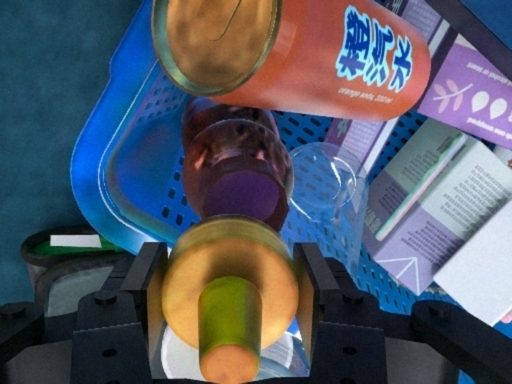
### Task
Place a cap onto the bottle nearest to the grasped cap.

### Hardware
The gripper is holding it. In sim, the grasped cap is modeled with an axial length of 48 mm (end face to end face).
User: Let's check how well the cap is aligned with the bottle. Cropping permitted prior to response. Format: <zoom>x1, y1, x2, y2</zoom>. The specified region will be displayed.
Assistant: <zoom>110, 84, 410, 384</zoom>
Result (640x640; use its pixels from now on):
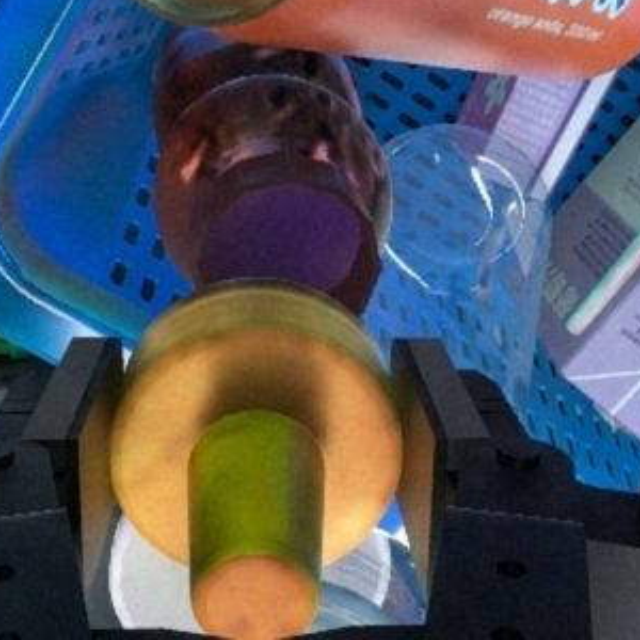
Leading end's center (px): [257, 395]
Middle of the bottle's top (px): [285, 266]
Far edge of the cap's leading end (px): [274, 506]
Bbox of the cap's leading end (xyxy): [124, 273, 388, 507]
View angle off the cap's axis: 29 degrees
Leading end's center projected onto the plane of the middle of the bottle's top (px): [246, 299]
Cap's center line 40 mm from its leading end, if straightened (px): [274, 566]
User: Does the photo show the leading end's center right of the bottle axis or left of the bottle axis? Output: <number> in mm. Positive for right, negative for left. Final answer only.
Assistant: -8.0
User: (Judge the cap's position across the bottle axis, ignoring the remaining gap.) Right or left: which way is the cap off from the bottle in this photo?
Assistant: It's off to the left.
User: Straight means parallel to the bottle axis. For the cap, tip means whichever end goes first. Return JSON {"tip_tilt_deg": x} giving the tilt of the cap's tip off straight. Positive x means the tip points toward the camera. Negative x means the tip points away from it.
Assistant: {"tip_tilt_deg": -2}
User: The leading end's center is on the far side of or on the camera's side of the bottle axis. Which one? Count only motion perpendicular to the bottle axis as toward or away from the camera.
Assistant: Far side
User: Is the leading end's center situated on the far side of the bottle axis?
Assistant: Yes
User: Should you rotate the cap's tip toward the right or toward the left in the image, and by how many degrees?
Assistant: Toward the left, 3°
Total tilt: 3 degrees
